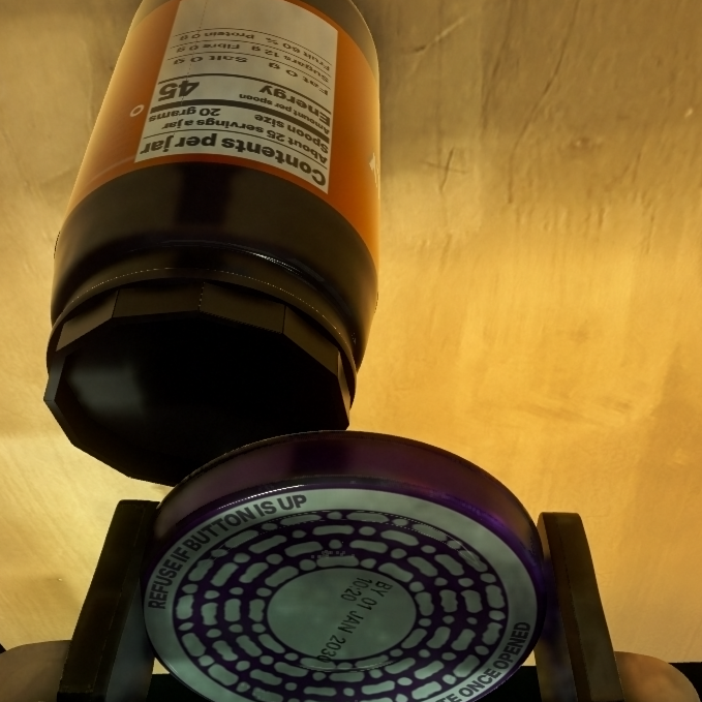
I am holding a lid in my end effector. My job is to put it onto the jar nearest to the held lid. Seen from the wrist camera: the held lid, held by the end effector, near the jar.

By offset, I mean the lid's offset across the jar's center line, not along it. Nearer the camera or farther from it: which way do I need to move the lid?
Farther from it.
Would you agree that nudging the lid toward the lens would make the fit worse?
Yes
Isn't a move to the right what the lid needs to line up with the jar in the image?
No
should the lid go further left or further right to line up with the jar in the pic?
further left
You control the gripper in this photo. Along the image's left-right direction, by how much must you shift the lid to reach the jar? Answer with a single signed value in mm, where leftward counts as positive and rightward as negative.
+28.7 mm
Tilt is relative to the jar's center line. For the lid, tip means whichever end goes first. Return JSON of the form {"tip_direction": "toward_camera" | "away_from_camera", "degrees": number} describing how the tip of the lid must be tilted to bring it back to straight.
{"tip_direction": "toward_camera", "degrees": 11}
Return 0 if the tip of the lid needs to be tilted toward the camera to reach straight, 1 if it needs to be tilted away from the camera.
0
